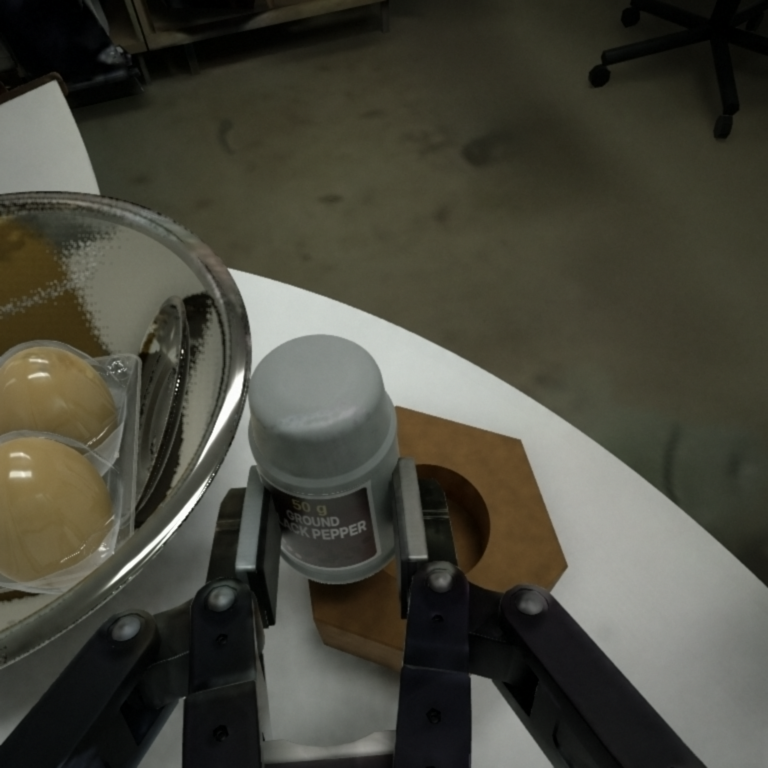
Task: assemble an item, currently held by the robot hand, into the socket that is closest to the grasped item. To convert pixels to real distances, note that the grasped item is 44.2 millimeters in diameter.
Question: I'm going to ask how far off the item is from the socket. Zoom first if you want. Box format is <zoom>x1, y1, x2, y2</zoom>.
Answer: <zoom>130, 210, 580, 660</zoom>
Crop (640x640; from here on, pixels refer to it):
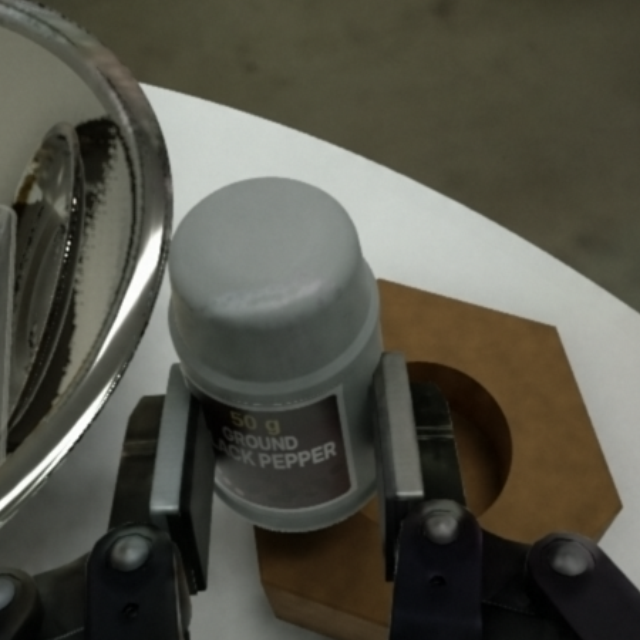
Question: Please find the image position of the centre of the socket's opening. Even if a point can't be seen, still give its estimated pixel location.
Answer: (420, 443)
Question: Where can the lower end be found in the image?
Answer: (299, 436)
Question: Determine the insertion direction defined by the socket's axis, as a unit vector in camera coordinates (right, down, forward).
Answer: [0.02, 0.57, 0.82]
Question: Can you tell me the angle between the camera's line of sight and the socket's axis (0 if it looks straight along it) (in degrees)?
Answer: 22°
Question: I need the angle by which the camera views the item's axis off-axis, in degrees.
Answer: 28°
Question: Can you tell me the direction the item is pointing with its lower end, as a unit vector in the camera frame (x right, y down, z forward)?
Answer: [0.03, 0.63, 0.78]
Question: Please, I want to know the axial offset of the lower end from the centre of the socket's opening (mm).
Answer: 23.6 mm
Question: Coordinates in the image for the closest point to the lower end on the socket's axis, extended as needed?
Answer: (424, 403)
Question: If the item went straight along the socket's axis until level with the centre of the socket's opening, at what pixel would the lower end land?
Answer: (306, 474)
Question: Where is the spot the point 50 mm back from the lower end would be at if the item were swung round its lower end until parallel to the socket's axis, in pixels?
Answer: (278, 324)
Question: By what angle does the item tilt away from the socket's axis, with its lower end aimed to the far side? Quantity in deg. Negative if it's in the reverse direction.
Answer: -4
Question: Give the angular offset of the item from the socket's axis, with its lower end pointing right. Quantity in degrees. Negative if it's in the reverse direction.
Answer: 1
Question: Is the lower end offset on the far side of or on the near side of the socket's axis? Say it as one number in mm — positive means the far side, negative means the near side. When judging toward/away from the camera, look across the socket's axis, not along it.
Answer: -6.9
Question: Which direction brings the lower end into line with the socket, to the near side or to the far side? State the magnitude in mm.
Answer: far side, 6.9 mm
